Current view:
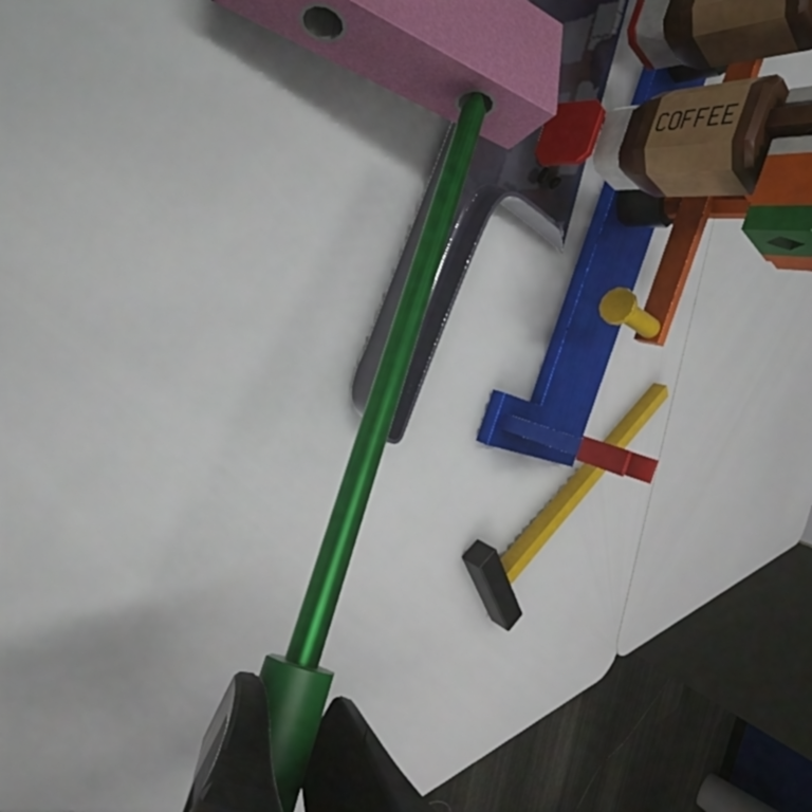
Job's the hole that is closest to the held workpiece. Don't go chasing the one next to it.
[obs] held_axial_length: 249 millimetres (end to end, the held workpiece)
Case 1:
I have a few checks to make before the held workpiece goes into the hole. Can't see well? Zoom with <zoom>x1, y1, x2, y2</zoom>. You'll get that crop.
<zoom>430, 40, 570, 180</zoom>
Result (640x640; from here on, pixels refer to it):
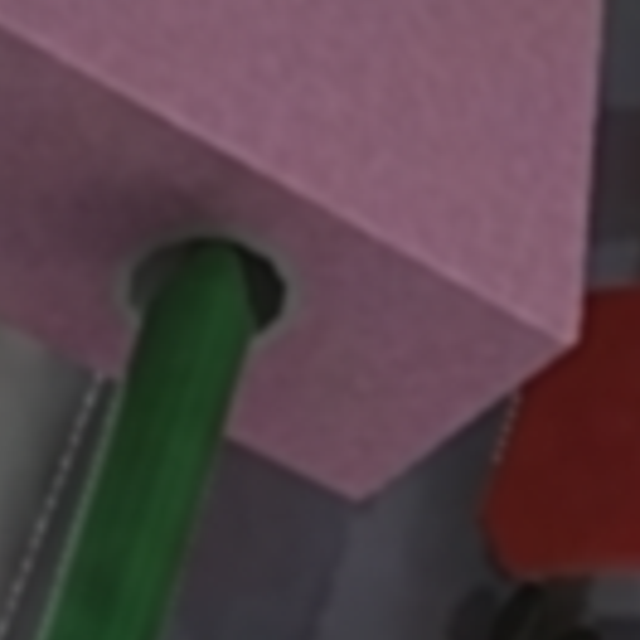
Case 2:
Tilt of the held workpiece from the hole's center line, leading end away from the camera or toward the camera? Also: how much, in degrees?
away, 10 deg
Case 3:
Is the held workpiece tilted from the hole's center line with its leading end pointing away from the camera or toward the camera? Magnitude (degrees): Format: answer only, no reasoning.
away, 10 deg
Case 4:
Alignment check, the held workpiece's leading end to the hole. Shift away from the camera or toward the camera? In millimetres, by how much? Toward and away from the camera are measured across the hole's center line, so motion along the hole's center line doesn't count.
away, 8.5 mm
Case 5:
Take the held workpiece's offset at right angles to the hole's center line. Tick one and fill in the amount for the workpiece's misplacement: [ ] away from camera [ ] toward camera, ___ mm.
Toward camera, 8.5 mm
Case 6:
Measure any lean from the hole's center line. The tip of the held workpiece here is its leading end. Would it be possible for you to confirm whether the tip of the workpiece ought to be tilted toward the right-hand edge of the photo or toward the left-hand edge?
It ought to be tilted toward the left-hand edge.
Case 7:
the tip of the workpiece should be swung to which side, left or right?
left
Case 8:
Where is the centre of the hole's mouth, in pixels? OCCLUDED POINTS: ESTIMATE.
(207, 293)
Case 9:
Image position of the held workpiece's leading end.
(219, 257)
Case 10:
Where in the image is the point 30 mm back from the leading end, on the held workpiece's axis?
(133, 533)
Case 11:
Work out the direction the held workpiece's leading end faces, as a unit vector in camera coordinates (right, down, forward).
[0.27, -0.90, 0.34]
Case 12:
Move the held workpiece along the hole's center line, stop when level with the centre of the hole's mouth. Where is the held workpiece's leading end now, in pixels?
(223, 224)
